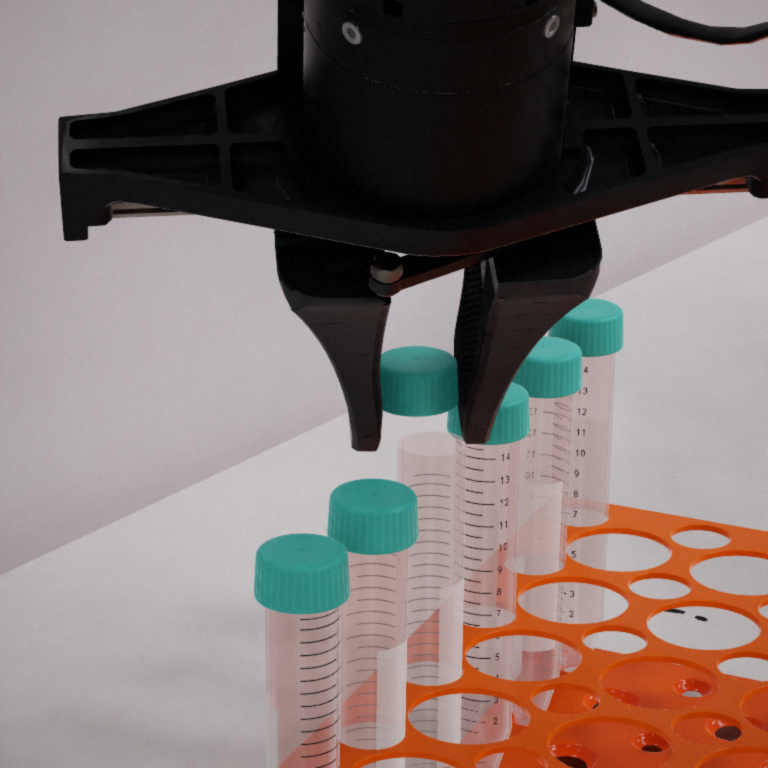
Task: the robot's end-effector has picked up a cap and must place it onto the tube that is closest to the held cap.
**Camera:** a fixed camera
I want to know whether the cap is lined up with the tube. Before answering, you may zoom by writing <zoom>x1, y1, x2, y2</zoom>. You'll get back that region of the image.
<zoom>340, 330, 510, 500</zoom>
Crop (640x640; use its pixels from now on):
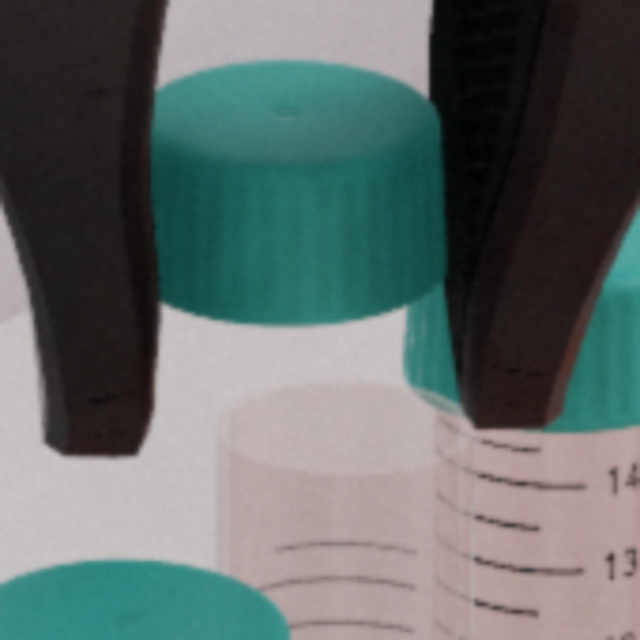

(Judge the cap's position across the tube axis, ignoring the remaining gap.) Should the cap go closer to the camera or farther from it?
Closer

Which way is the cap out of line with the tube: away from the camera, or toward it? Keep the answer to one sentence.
It is out of line away from the camera.

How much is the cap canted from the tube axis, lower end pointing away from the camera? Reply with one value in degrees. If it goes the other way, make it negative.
2.2

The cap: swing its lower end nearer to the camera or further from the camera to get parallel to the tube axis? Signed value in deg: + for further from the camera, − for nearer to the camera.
-2.2

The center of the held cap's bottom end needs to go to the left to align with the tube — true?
no

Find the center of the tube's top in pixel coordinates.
[345, 425]

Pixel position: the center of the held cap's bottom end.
[286, 264]

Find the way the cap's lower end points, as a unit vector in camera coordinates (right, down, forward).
[0.00, 0.92, 0.38]

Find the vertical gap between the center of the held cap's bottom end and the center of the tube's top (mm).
8.3

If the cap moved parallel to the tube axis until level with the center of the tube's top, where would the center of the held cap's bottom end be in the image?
[284, 383]

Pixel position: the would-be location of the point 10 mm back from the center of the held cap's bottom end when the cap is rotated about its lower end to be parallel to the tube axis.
[288, 119]

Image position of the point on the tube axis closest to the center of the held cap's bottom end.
[347, 305]

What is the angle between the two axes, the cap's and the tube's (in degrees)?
2.3
